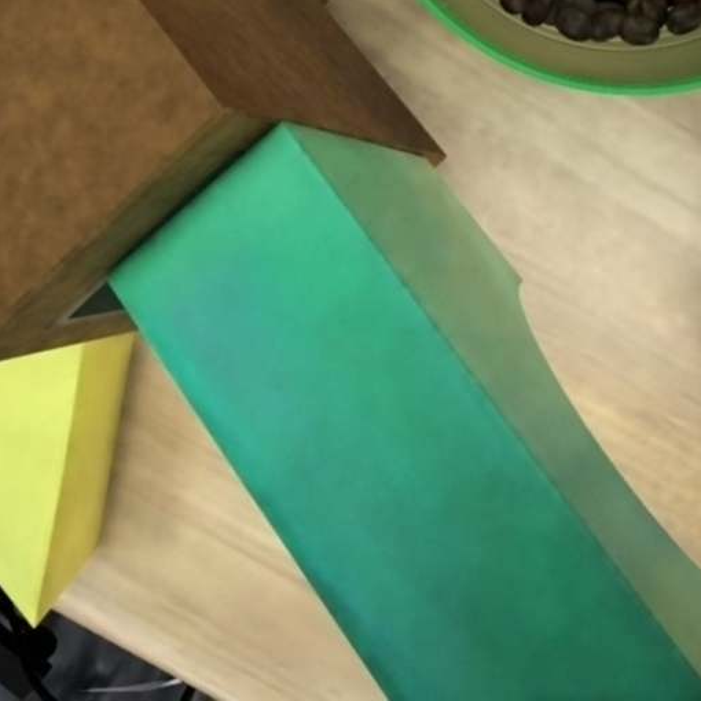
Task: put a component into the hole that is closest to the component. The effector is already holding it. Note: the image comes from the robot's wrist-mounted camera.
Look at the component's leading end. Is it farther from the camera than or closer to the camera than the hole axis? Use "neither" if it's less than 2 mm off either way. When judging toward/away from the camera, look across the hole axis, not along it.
Closer
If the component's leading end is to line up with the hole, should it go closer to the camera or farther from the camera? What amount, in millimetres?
Farther, 7.5 mm
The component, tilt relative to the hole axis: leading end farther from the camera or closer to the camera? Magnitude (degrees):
0°
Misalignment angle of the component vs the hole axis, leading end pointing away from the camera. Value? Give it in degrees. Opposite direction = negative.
0
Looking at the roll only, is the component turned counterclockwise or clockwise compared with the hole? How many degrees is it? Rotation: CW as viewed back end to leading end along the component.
Clockwise, 1°
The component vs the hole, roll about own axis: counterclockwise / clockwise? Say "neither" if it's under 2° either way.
neither
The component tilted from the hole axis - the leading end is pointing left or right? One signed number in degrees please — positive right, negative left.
+1
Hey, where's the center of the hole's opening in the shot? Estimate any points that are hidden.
[270, 232]
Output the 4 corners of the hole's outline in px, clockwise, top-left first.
[65, 319], [239, 156], [405, 175], [289, 279]
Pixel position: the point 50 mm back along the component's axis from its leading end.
[459, 419]
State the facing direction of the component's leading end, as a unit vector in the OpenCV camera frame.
[-0.62, -0.77, 0.18]
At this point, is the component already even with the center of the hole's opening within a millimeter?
Yes
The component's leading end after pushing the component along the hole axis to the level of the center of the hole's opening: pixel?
[296, 201]
